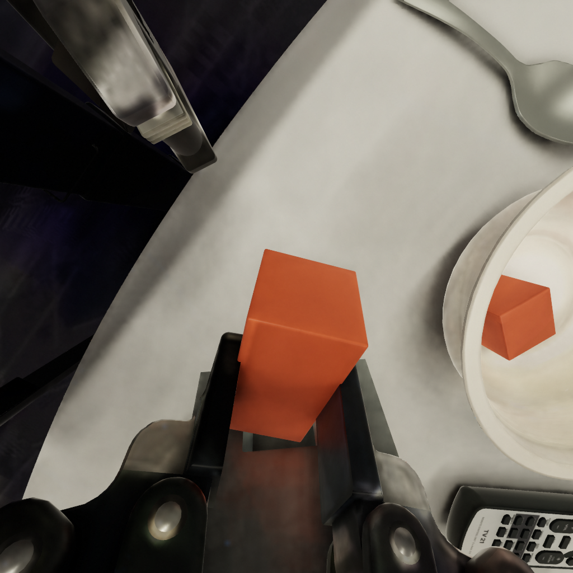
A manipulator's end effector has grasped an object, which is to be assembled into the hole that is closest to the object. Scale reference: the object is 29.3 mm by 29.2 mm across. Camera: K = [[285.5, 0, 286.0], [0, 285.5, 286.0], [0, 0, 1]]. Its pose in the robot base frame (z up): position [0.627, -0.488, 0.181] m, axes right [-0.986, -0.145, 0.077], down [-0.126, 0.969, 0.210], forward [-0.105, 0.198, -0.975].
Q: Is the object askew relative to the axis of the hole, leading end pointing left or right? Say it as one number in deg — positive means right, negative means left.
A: -15

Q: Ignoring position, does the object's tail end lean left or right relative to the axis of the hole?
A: Right

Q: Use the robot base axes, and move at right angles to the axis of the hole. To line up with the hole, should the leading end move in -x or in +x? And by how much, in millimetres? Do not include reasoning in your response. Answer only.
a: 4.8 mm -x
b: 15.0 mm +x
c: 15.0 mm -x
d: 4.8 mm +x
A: a

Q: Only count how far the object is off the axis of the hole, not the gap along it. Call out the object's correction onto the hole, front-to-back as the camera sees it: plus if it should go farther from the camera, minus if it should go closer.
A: -2.1 mm

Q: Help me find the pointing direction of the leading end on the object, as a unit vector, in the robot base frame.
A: [0.08, 0.87, -0.49]

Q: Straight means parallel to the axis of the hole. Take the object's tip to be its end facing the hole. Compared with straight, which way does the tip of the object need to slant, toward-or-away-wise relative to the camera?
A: Toward the camera

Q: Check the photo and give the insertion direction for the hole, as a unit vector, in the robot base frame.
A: [-0.20, 0.87, -0.45]

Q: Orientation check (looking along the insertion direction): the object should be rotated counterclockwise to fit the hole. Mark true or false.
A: True

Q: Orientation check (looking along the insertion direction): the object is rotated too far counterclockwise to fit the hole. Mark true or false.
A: False

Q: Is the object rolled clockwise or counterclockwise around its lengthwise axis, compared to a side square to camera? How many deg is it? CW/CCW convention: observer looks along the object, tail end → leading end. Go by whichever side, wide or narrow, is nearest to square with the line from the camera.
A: Counterclockwise, 13°

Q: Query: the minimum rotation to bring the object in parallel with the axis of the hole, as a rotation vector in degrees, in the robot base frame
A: [3, 8, 14]

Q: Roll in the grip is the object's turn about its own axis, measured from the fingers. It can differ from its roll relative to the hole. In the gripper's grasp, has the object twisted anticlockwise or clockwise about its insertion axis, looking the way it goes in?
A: Clockwise

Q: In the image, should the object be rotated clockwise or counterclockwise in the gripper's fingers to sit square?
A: counterclockwise
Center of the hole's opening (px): (280, 409)
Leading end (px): (267, 397)
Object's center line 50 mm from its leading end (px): (301, 314)
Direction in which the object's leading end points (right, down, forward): [-0.24, 0.73, 0.64]
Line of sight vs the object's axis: 29°
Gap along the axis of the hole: 7.0 mm
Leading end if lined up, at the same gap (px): (279, 400)
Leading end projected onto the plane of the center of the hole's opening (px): (268, 406)
